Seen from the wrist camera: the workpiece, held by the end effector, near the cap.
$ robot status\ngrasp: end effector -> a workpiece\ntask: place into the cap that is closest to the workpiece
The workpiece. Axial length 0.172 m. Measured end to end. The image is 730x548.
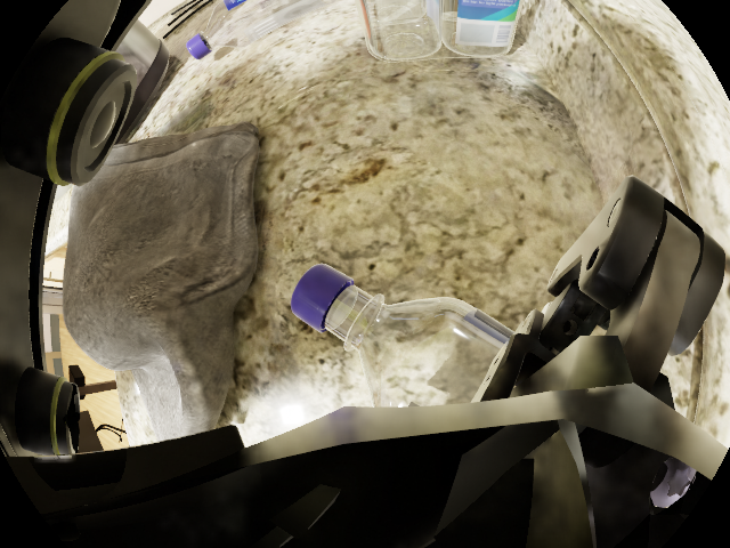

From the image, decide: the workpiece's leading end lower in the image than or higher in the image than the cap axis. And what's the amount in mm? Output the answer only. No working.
0 mm
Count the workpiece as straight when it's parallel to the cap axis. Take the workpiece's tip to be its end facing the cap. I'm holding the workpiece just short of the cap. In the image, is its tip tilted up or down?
Up
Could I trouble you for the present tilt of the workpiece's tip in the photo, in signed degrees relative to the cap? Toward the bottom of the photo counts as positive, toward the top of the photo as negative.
-2°
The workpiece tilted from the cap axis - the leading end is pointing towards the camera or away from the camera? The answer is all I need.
Away
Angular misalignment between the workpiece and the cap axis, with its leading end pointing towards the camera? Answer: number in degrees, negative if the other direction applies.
-7
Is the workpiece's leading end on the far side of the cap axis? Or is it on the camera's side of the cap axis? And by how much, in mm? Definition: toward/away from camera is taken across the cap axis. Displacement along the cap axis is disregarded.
Hard to tell from this view: probably between 10 mm to the camera's side and 1 mm to the far side. A closer look or another angle would help.
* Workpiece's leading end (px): [341, 307]
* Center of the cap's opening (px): [337, 306]
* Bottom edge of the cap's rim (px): [322, 331]
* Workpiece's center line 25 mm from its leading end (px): [384, 335]
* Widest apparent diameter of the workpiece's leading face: 52 px
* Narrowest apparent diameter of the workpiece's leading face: 17 px
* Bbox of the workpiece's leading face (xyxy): [324, 285, 356, 329]
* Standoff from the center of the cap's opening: 2 mm
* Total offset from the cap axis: 2 mm
